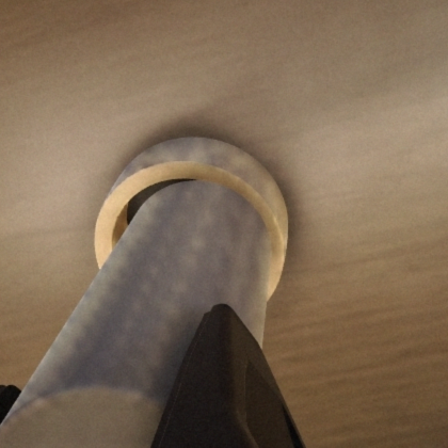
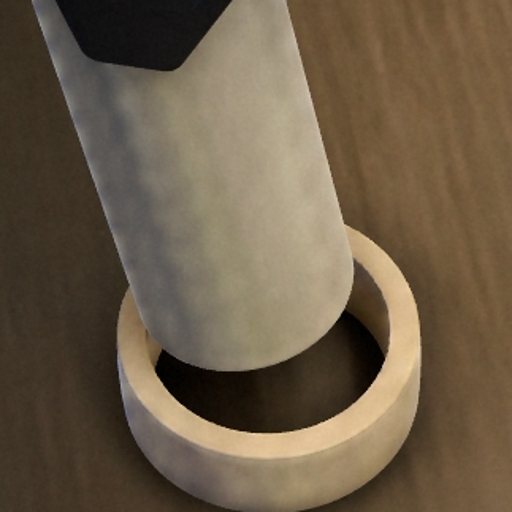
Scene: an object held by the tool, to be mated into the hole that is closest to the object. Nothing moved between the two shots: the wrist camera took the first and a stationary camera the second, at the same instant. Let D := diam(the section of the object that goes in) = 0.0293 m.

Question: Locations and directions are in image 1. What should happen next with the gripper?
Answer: Tilt the object's tail end 9 degrees away from the camera, pivoting on its leading end. Shift the object 2.2 mm left and 4.1 mm away from the camera. Then slide it straight in.
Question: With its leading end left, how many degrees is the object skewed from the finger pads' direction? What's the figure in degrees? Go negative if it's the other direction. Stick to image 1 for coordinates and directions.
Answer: 0
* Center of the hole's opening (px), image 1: (187, 250)
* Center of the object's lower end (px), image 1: (198, 249)
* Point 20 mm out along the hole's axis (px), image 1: (170, 299)
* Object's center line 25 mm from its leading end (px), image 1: (184, 294)
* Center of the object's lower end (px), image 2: (246, 284)
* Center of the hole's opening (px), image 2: (268, 329)
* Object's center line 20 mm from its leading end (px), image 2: (219, 191)
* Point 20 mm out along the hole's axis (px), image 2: (263, 244)
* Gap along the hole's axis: 5.2 mm
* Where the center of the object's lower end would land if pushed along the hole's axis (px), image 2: (247, 306)
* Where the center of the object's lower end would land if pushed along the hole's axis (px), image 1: (202, 237)
